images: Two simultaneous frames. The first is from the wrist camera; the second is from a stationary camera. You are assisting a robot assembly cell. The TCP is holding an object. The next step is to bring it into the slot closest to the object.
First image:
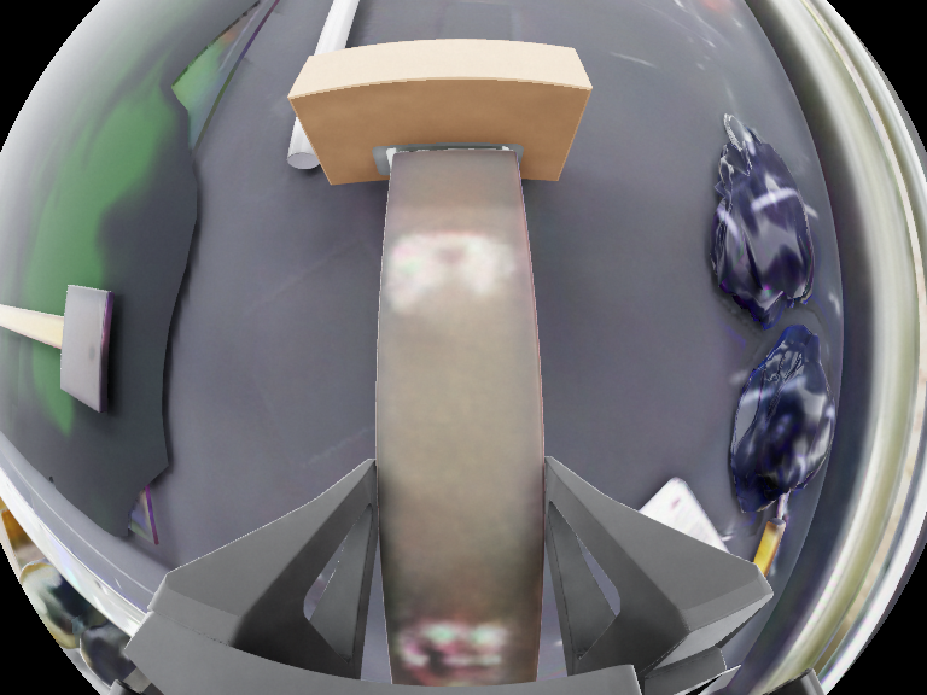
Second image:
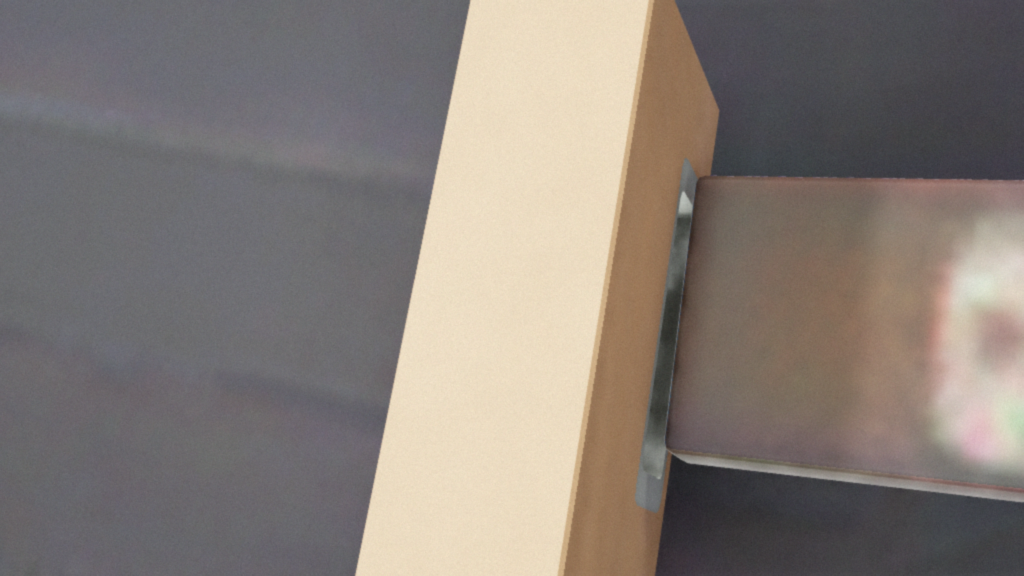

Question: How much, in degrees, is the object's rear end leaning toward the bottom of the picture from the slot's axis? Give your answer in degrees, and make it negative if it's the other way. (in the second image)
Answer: -0.9
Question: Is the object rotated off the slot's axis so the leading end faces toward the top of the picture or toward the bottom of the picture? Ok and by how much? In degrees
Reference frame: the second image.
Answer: down, 0.9°
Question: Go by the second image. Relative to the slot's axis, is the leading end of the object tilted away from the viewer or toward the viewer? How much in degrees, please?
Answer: away, 0.8°
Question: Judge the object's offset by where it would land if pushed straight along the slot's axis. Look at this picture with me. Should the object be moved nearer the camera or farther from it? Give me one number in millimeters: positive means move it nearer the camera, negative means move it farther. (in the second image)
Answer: -1.2 mm
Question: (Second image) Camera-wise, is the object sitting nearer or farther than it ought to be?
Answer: nearer
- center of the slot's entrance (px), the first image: (447, 158)
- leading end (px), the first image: (454, 159)
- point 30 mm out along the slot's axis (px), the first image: (446, 212)
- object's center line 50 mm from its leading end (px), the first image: (456, 259)
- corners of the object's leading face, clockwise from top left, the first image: (393, 150), (516, 148), (511, 171), (398, 173)
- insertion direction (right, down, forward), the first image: [-0.01, -0.98, 0.21]
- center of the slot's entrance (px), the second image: (671, 334)
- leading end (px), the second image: (685, 317)
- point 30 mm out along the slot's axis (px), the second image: (838, 350)
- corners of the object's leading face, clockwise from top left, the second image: (694, 172), (709, 201), (677, 461), (658, 448)
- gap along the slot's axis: 2.6 mm
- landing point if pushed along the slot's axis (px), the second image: (671, 316)
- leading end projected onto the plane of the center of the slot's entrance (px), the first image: (454, 155)
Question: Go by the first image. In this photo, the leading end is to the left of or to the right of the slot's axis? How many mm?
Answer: right, 3.0 mm
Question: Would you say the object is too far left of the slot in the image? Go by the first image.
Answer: No
